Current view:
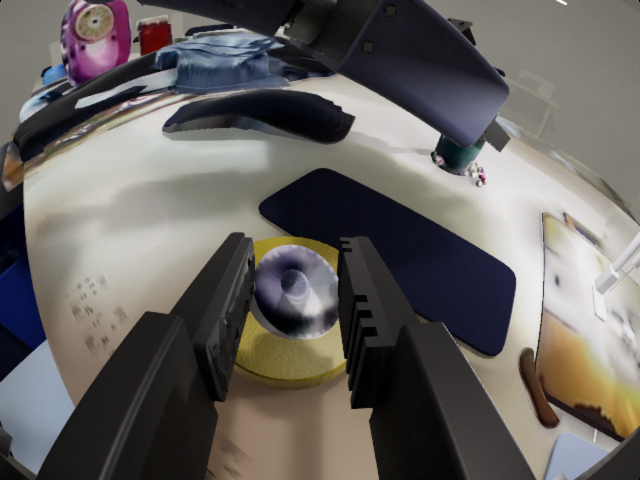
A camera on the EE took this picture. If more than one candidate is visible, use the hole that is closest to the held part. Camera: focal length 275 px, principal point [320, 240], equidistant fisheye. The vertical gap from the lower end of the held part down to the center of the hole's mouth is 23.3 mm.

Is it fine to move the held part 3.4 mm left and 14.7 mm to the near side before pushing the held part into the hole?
Not yet. That move goes the wrong way. Tilt the held part's upper end 3° right and 27° to the far side, pivoting on its bottom. Shift the held part 3.4 mm left and 14.7 mm to the far side. Then slide it straight in.
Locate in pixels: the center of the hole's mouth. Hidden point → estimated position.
[289, 296]
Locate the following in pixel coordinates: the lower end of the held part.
[300, 297]
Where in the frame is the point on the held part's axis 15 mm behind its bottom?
[298, 290]
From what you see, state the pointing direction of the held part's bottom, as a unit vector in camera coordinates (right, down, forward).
[-0.05, 0.31, 0.95]
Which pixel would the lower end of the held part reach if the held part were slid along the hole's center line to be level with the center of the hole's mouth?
[297, 332]
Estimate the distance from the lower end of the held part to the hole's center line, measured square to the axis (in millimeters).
15.1 mm
